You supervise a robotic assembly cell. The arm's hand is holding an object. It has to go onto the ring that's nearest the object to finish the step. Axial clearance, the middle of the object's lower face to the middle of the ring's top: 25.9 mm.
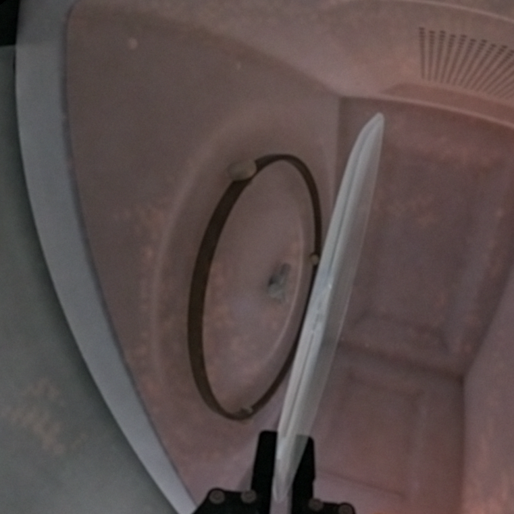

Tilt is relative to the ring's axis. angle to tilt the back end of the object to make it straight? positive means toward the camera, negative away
+12°
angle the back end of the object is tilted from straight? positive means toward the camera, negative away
-12°
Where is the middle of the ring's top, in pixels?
(281,292)
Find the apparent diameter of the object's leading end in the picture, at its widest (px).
345 px
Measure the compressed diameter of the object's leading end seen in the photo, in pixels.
12 px
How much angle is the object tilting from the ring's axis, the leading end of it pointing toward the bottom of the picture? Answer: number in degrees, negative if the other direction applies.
-2
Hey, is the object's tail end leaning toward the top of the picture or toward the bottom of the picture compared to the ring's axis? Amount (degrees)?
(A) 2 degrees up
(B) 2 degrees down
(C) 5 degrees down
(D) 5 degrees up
B
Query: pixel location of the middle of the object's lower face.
(317,304)
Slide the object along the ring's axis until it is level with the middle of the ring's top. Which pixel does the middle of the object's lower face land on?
(280,296)
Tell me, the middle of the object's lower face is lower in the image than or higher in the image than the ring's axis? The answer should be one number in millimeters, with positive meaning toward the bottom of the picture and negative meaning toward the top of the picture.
3.0
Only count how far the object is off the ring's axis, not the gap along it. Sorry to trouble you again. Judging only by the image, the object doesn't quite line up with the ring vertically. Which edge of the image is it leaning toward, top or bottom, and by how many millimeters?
Bottom, 3.0 mm
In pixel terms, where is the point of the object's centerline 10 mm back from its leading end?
(331,308)
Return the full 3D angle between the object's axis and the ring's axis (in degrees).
12 degrees
